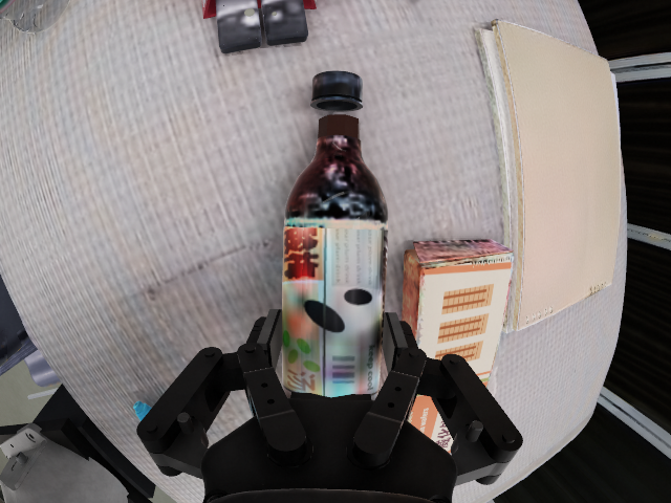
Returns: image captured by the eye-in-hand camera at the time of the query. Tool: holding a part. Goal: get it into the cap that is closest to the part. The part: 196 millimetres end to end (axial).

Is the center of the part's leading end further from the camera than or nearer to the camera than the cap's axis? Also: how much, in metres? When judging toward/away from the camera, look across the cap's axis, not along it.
Unclear from this view: probably between 0.002 m nearer and 0.010 m further. A closer look or another angle would help.
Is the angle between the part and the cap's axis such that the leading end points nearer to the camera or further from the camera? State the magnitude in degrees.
Further, 8°
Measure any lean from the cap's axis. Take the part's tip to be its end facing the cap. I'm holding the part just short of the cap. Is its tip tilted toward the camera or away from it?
Away from the camera.
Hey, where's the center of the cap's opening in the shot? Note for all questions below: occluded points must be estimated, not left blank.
(336, 105)
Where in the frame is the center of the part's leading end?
(339, 121)
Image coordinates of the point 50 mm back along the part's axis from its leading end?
(337, 202)
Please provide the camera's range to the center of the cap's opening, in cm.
18.7 cm
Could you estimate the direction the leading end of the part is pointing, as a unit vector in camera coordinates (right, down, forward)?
[0.03, -1.00, -0.09]
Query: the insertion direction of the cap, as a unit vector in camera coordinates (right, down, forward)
[0.03, -0.97, -0.23]
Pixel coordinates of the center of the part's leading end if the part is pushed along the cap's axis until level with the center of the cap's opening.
(340, 107)
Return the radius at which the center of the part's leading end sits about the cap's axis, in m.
0.004 m
